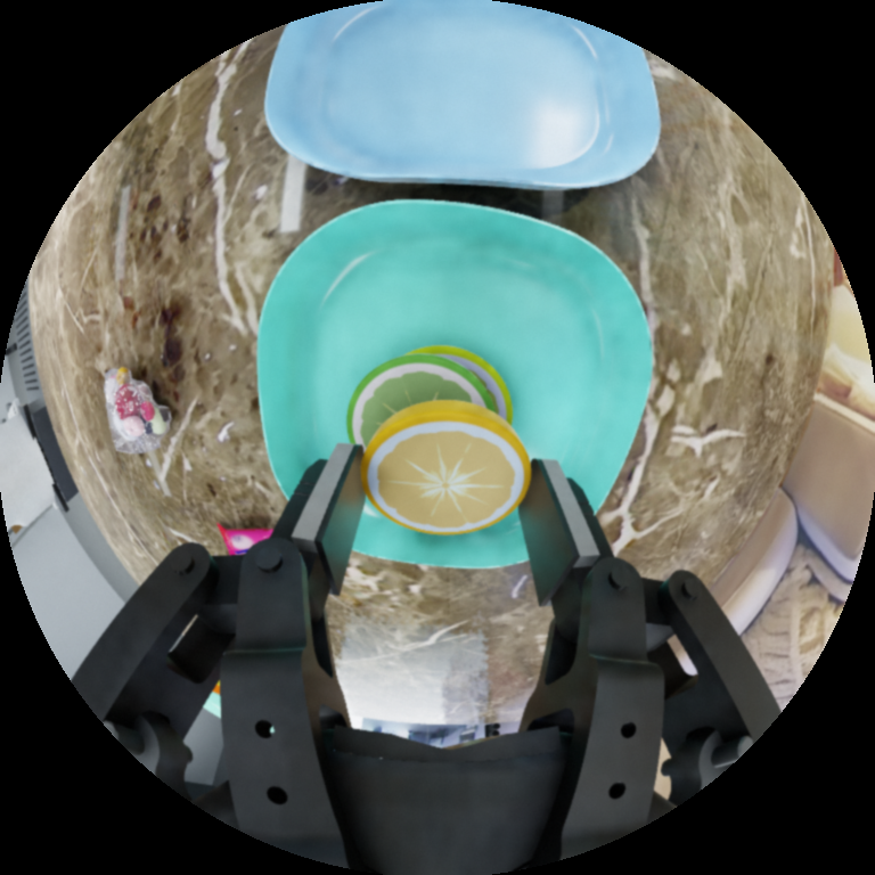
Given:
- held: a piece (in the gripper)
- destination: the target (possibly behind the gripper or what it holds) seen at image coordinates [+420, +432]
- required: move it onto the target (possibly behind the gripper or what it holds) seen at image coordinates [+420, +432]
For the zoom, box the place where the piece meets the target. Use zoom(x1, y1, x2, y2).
zoom(280, 320, 630, 670)
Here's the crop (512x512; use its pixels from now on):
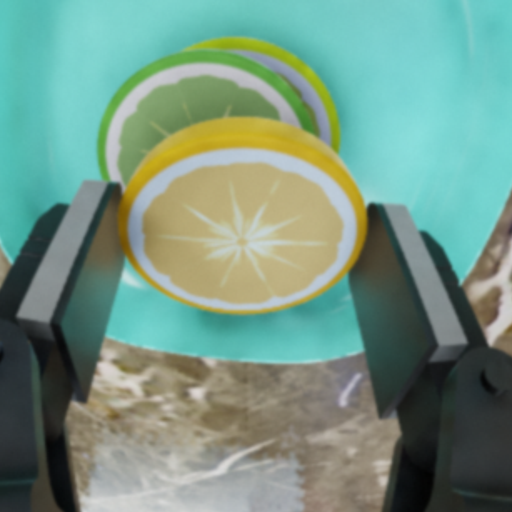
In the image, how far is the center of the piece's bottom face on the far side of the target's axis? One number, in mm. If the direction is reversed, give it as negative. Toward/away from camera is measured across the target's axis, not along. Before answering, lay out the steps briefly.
Leading end at (242, 214), target at (205, 163)
Gap along the axis ≈ 9.2 mm
Pushed straight on, it lands at (242, 193)
Its miss has a component of 26.5 px away from the camera
Scale that way ≈ 3.91 px/mm
Offset = 26.5 / 3.91 = 6.8 mm
=> +6.8
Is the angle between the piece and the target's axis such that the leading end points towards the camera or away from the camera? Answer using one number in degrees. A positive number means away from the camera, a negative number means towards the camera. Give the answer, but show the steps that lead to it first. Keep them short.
If it were straight, the piece would be seen about 33° from end-on
It's seen about 43° from end-on
Its tail end leans 43 - 33 = 10° away from the camera, so its leading end points towards the camera
=> -10
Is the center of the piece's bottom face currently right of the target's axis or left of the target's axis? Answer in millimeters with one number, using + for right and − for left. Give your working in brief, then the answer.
Leading end at (242, 214), target at (205, 163)
Gap along the axis ≈ 9.2 mm
Pushed straight on, it lands at (242, 193)
Its miss has a component of 39.4 px right
Scale that way ≈ 4.43 px/mm
Offset = 39.4 / 4.43 = 8.9 mm
=> +8.9
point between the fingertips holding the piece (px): (242, 242)
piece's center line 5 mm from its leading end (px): (242, 231)
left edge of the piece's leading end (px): (128, 206)
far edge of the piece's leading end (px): (233, 286)
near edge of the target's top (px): (211, 51)
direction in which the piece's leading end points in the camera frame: [0.02, -0.60, 0.80]
